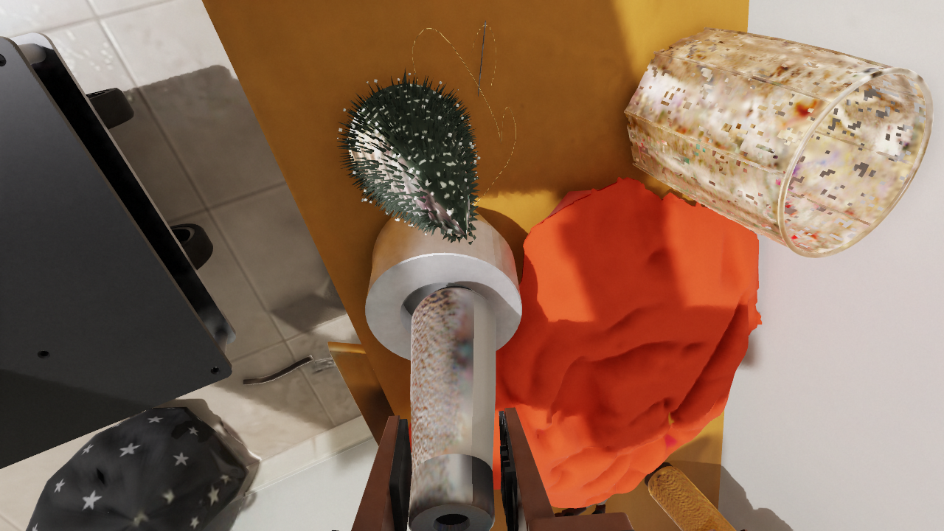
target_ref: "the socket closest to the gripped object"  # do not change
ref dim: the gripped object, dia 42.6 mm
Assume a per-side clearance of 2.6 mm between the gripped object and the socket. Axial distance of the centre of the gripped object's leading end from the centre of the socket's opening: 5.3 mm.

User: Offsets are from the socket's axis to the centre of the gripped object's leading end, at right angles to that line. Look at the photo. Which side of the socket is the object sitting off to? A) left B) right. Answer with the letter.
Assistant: B
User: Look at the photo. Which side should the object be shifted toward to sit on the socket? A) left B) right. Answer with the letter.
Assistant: A
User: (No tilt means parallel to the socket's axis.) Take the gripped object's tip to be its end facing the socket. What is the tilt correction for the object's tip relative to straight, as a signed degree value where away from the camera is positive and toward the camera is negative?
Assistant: -2°
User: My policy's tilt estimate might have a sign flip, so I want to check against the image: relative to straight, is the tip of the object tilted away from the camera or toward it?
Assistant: The tip is tilted away from the camera.
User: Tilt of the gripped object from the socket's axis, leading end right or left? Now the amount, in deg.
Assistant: 1° right
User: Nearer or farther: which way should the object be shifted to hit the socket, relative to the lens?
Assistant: Farther
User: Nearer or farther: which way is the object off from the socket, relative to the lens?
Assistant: Nearer
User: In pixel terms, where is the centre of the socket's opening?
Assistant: (444, 315)
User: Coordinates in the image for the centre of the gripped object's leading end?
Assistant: (454, 309)
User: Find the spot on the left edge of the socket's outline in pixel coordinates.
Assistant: (399, 315)
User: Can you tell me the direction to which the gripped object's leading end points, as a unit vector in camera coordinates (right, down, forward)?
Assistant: [-0.03, -0.59, 0.80]
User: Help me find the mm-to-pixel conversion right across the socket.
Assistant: 1.8
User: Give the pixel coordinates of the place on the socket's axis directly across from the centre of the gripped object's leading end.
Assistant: (444, 322)
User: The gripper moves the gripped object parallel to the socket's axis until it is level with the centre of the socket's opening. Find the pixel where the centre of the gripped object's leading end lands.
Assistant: (454, 302)
